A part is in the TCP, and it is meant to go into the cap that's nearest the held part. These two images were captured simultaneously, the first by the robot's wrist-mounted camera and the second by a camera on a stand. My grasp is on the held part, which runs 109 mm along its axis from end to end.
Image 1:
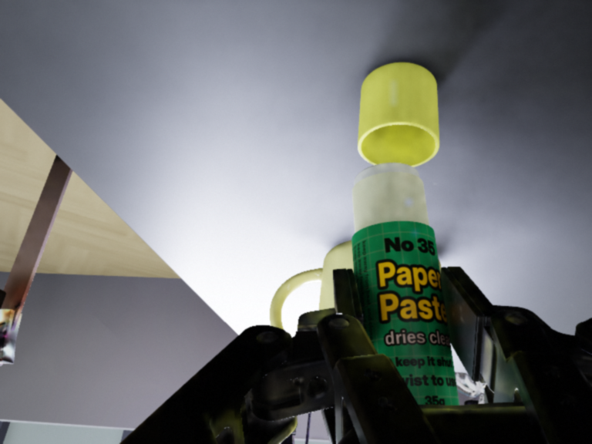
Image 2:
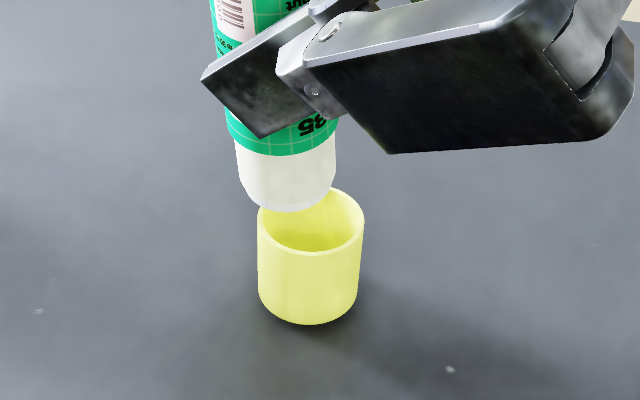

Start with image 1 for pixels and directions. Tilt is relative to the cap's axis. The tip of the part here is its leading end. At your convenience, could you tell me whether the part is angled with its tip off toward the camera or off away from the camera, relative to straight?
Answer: Toward
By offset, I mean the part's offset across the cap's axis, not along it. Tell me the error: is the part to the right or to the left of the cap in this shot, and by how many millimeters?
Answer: To the left, 4.3 millimeters
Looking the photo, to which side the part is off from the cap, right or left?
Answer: Left
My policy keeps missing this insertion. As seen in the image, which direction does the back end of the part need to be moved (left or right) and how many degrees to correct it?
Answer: Left, 6 degrees
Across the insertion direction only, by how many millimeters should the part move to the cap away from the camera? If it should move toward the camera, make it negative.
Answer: -7.3 mm
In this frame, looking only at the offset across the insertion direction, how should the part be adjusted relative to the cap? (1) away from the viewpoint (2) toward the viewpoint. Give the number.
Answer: 2
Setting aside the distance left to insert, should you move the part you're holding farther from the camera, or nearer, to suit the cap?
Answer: Nearer
